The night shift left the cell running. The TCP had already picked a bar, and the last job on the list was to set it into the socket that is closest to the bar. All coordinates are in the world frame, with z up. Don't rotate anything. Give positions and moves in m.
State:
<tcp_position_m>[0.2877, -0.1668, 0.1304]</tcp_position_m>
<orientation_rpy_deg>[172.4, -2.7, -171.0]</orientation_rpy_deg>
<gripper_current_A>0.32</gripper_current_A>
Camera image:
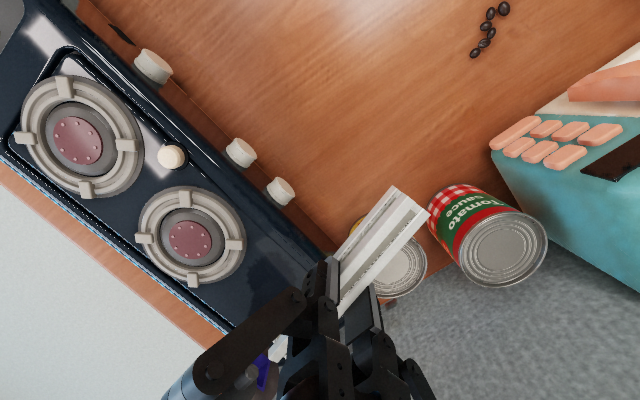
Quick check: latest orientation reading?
[172.4, -2.7, -171.0]
